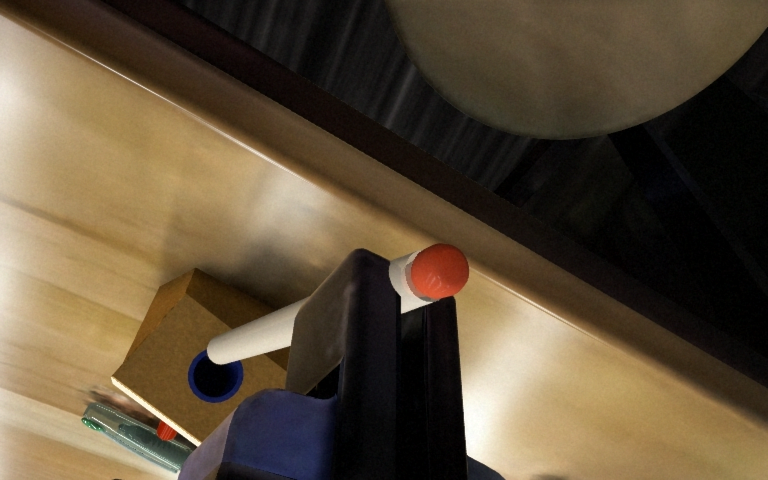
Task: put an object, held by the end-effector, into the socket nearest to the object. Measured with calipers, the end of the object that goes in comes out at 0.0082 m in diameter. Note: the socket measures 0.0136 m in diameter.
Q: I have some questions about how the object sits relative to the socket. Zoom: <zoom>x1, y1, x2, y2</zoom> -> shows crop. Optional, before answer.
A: <zoom>140, 300, 290, 450</zoom>
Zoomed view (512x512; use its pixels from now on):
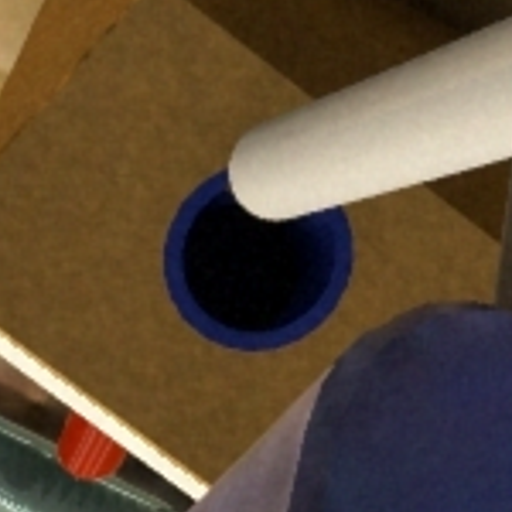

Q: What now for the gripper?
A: Swing the object's back end 8 deg to the left, pivoting on its leading end. Shift the object 4 mm to the right and 6 mm toward the bottom of the picture. Then slide it straight in.

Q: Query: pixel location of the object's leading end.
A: [228, 187]

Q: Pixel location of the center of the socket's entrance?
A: [259, 255]

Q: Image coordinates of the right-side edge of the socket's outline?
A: [335, 257]

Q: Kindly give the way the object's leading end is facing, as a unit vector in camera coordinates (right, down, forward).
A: [-0.50, 0.25, 0.83]

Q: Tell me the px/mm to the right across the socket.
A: 11.3

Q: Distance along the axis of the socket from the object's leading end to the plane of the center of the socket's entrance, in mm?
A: Can't tell exactly when looking along the axis: roughly 0 to 18 mm. A side view would settle it.

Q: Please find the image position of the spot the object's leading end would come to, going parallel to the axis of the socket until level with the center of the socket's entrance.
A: [224, 191]

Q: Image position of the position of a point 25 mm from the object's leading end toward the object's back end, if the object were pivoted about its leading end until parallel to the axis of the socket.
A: [266, 153]
